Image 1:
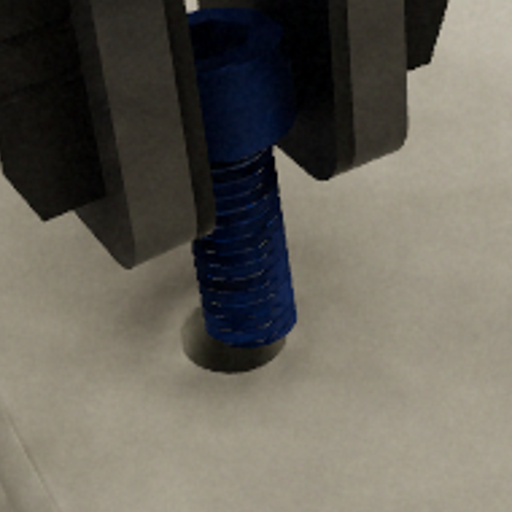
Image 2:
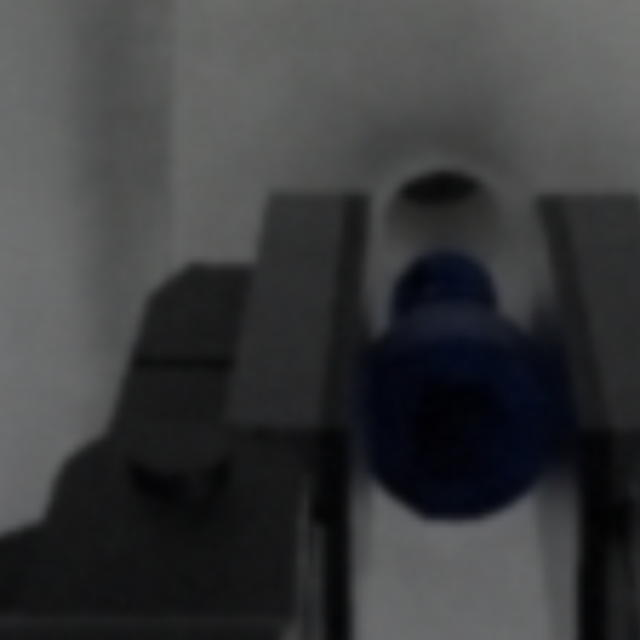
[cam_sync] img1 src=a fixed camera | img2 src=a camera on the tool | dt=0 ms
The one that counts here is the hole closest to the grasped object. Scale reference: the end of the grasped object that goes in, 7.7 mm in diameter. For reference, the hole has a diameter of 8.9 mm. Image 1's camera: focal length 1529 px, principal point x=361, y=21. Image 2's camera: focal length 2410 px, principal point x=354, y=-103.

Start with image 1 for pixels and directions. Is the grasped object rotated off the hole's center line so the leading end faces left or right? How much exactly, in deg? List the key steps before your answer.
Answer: Leading end at x=251, y=322
20 mm back along its center line: x=218, y=112
If it were straight, that would be at x=246, y=132
The difference has a component of 27.4 px left
At about 12.92 px/mm, that's 27.4 / 12.92 = 2.1 mm
Its back end leans asin(2.1 / 20) = 6° that way, so its leading end points right
=> Right, 6 degrees
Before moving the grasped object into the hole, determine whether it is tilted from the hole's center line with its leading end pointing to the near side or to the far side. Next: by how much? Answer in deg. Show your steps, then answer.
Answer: Leading end at x=251, y=322
20 mm back along its center line: x=218, y=112
If it were straight, that would be at x=246, y=132
The difference has a component of 24.8 px to the far side
At about 7.7 px/mm, that's 24.8 / 7.7 = 3.2 mm
Its back end leans asin(3.2 / 20) = 9° that way, so its leading end points to the near side
=> Near side, 9 degrees
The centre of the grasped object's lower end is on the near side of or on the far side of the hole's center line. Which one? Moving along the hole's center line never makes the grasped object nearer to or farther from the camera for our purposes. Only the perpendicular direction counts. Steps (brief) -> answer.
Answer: Image 1: leading end at x=251, y=322, hole at x=232, y=332
Image 2: leading end at x=443, y=301, hole at x=443, y=229
Let g be the gap along the axis, d the offset away from image 1's camera, and s the offset to the right in image 1
s ≈ 1.6 mm
In image 1 it looks 0.7 mm out along the axis: 0.71 g + 0.7 d - 0.01 s = 0.7
In image 2 it looks 5.2 mm out along the axis: 0.45 g - 0.74 d + 0.5 s = 5.2
Solving: g = 4.3 mm, d = -3.3 mm
=> Near side
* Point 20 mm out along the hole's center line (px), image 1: x=226, y=150
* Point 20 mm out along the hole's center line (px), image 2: x=457, y=367
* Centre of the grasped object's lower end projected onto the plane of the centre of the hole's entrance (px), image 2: x=441, y=274
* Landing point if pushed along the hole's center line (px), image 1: x=252, y=359
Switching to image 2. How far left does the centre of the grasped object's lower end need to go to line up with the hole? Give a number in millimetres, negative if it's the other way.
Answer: -0.5
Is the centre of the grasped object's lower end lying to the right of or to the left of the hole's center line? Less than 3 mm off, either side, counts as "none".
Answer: none
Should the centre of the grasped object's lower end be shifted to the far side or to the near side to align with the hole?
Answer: Near side
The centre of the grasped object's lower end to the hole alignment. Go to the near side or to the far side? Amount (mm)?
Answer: Near side, 3.6 mm
